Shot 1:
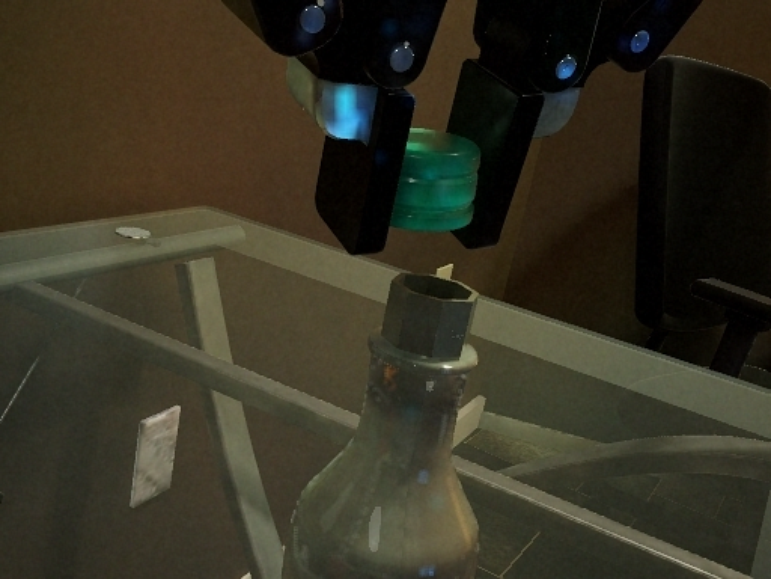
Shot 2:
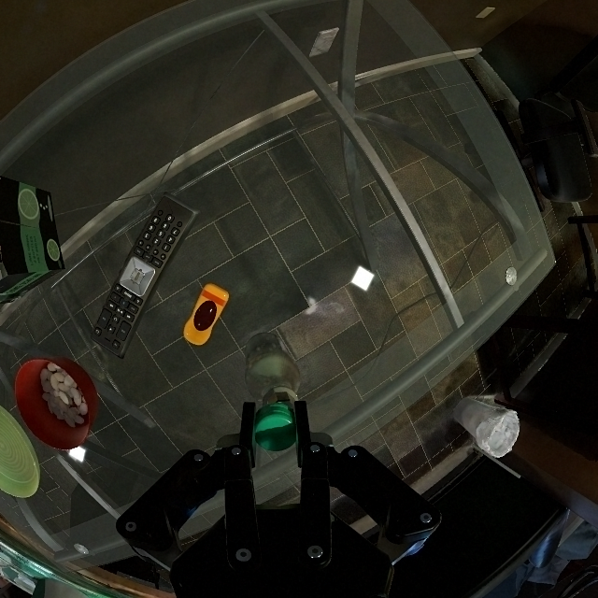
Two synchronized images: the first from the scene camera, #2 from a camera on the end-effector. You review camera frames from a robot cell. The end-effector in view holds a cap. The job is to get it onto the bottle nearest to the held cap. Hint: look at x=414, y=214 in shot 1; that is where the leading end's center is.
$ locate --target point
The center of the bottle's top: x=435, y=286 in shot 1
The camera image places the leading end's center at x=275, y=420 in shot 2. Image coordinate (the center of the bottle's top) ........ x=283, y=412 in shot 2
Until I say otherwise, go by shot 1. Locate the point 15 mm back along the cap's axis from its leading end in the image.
x=422, y=148
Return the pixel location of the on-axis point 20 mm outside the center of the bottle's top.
x=452, y=202
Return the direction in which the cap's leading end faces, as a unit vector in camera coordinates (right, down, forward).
[-0.11, 0.92, 0.37]
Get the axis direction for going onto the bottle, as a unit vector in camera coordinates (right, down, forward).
[-0.18, 0.94, 0.29]
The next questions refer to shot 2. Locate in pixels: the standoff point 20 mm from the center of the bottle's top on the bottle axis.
x=288, y=426
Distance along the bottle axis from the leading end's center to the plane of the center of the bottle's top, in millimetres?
16.1 mm
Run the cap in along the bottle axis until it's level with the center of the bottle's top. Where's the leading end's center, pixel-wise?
x=272, y=409
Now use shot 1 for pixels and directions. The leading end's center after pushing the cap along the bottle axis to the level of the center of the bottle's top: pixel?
x=401, y=281
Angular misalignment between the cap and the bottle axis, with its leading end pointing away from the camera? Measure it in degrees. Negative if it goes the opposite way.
+5
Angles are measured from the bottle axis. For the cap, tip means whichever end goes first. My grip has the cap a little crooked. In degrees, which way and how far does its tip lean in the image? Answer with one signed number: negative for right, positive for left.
-4°
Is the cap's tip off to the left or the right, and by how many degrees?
The right, 4°
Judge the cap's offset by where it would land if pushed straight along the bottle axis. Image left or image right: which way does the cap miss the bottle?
Image left
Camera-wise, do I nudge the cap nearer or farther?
farther
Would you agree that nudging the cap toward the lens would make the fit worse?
Yes
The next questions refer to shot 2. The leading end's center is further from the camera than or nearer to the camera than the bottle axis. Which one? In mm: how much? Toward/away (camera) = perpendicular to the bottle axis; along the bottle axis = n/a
nearer, 4.8 mm
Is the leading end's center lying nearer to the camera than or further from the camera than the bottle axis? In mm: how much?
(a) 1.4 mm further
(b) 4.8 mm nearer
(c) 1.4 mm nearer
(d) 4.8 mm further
b
